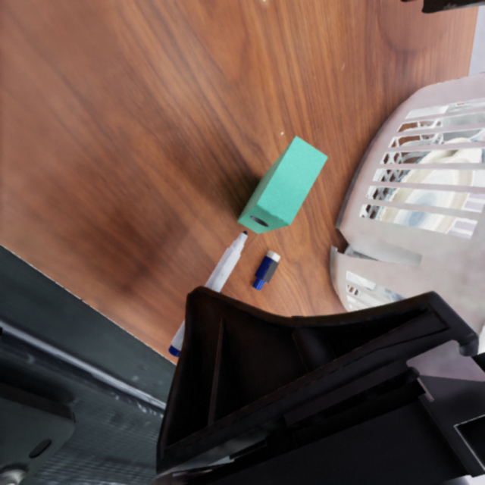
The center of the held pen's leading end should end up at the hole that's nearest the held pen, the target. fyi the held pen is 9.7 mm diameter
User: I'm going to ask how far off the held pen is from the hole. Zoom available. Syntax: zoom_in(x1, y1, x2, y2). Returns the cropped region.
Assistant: zoom_in(180, 190, 280, 290)
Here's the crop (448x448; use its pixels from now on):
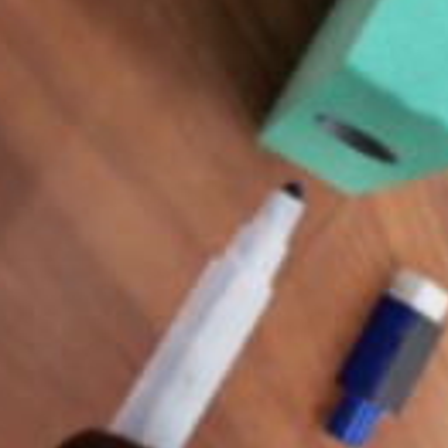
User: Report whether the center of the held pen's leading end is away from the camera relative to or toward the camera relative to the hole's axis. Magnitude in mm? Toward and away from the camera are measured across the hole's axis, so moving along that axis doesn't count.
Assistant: Hard to tell from this view: probably between 8.0 mm toward and 3.0 mm away. I'd look again from closer, or from another side.
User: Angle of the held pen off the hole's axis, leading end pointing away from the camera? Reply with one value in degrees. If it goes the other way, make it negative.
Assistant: +3.9
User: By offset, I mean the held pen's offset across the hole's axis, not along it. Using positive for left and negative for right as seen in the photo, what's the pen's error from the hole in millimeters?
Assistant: +4.4 mm
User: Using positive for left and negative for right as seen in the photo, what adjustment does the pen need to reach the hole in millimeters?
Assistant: -4.4 mm
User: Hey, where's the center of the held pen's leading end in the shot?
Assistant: [296, 184]
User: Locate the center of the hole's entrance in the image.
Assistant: [357, 140]
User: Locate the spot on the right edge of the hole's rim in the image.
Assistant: [393, 161]
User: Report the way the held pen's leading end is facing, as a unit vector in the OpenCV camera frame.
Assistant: [0.50, -0.85, 0.16]
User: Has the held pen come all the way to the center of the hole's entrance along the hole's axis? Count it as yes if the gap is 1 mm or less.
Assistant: No
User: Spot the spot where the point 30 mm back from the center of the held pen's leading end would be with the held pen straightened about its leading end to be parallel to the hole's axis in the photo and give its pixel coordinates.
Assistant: [190, 367]
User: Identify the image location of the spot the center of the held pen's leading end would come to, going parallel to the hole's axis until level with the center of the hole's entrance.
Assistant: [334, 119]
